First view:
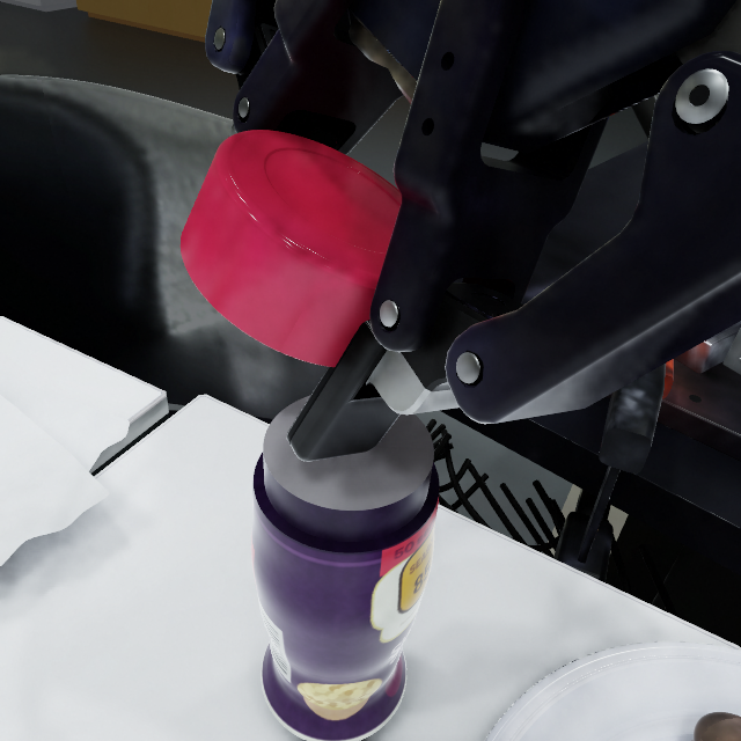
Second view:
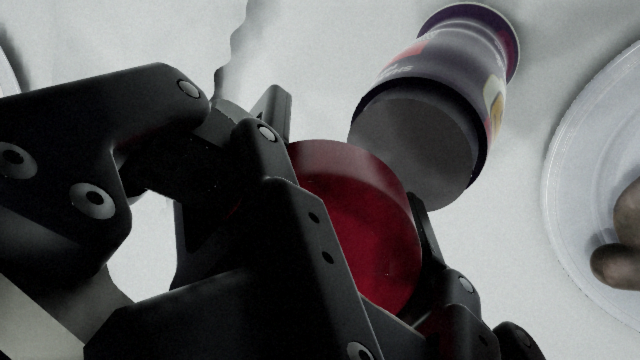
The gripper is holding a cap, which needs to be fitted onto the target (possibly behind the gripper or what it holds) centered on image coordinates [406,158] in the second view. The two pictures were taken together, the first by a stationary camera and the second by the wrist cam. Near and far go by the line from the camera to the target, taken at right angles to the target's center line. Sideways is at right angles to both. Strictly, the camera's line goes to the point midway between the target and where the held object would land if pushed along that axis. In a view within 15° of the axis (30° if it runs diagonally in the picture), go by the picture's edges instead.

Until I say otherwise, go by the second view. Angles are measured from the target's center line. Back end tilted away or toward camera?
toward

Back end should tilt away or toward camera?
away

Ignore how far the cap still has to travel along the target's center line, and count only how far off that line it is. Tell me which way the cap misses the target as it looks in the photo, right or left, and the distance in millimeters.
Left, 12.1 millimeters

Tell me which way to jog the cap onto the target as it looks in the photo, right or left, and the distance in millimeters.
Right, 12.1 millimeters

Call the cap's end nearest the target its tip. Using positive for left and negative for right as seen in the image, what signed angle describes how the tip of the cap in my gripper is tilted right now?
19.2°

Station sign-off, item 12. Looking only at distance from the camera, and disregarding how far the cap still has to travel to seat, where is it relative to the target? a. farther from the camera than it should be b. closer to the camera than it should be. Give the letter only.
a
